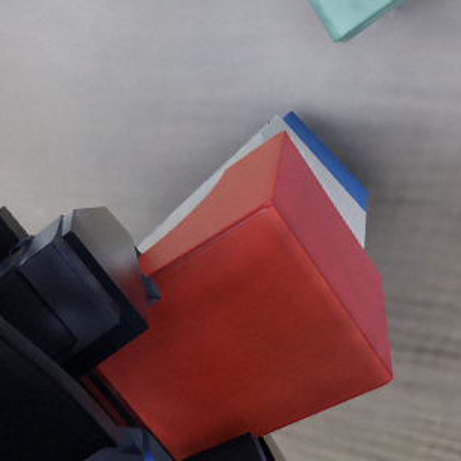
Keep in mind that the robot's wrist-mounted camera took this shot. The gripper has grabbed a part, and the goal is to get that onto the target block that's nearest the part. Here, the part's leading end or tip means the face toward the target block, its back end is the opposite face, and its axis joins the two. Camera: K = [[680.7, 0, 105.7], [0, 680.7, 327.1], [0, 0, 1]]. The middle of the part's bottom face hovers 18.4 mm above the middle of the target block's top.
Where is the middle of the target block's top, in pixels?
(193, 291)
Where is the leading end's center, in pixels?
(182, 294)
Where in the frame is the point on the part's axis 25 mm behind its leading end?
(151, 375)
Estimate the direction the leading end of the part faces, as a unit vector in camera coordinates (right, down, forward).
[0.27, -0.52, 0.81]
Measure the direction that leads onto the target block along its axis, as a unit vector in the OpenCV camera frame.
[0.36, -0.37, 0.86]
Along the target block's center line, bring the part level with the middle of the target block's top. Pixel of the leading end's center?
(206, 264)
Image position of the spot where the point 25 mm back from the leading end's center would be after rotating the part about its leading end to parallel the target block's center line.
(138, 350)
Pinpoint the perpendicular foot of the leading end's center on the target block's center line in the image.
(168, 323)
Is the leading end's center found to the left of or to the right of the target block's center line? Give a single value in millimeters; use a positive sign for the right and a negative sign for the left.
+2.3
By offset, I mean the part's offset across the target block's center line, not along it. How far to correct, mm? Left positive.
2.3 mm
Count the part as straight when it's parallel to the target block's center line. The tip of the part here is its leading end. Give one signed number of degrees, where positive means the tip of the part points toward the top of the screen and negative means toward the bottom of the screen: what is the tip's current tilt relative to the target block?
9.1
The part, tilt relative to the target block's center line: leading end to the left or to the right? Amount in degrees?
left, 4.8°
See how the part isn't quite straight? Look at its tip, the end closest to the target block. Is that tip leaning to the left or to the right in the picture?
Left
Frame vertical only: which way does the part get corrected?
Toward the bottom
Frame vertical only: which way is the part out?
Toward the top
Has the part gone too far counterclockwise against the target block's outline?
No
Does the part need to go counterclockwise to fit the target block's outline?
Yes
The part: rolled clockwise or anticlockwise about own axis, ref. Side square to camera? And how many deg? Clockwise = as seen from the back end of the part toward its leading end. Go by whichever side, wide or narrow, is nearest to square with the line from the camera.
clockwise, 34.9°
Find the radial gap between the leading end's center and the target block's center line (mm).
6.5 mm
